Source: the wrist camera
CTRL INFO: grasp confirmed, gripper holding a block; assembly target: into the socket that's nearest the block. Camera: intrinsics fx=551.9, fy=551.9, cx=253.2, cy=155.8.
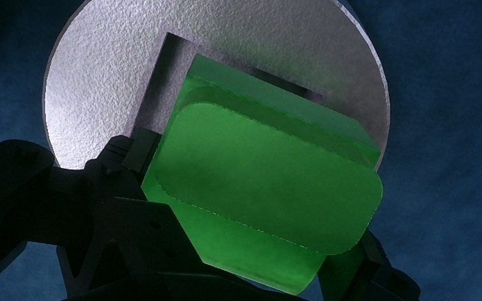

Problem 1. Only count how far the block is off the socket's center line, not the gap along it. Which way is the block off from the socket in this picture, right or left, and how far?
Right, 11.8 mm

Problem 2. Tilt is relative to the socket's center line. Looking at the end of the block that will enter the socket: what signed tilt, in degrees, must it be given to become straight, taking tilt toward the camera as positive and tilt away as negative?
12°
